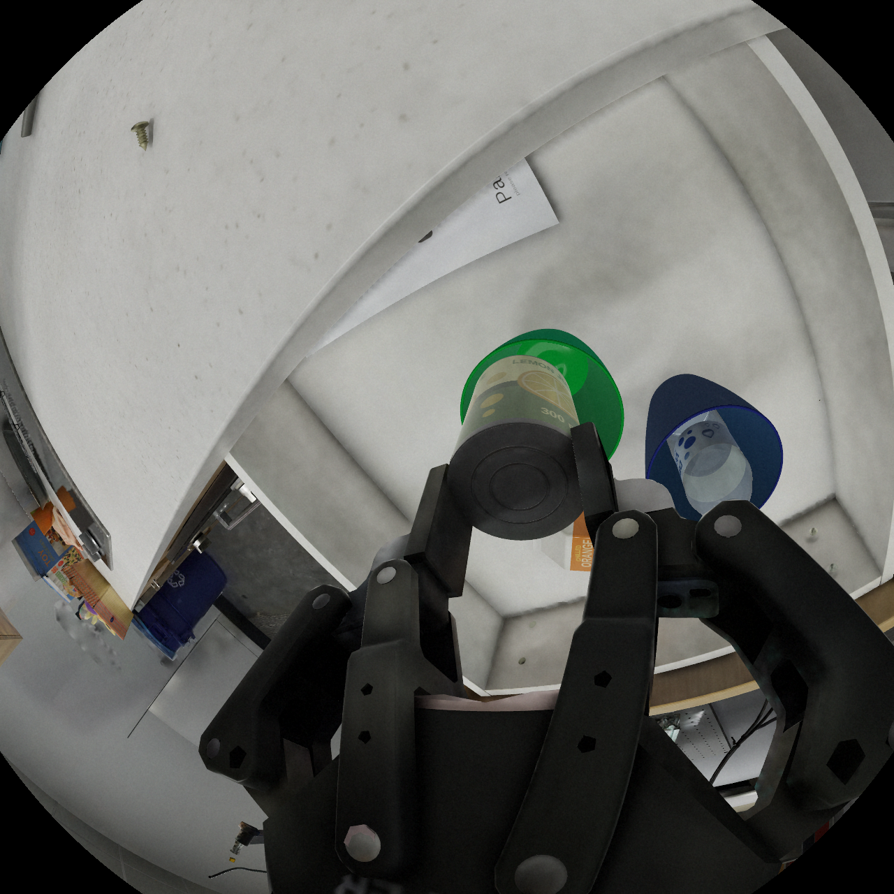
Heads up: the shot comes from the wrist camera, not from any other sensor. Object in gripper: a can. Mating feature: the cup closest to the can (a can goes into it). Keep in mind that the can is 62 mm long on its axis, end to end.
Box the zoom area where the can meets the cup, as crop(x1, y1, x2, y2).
crop(370, 180, 690, 500)
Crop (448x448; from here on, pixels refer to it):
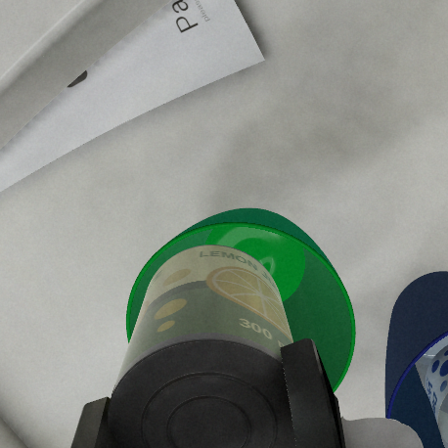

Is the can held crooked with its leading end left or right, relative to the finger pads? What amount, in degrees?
0°

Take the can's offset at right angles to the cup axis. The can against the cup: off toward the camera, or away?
toward the camera

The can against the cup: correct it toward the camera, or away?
away

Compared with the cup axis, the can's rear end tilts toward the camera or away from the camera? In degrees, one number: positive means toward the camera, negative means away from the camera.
+1

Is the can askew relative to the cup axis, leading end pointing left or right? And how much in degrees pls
7° left

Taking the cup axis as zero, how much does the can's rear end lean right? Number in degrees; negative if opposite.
+7

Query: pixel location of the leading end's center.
[212, 309]

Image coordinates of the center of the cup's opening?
[238, 337]

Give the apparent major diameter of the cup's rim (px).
223

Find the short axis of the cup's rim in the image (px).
200

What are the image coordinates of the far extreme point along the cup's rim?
[212, 424]

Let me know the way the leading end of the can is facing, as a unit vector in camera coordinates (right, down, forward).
[0.19, -0.52, 0.84]

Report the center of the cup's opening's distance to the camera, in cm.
17.4 cm

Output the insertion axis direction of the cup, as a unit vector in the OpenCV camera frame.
[0.31, -0.51, 0.80]

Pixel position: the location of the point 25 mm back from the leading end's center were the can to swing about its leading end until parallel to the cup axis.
[200, 346]

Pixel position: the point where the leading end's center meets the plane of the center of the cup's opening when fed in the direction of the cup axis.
[216, 299]

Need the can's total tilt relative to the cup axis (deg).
7
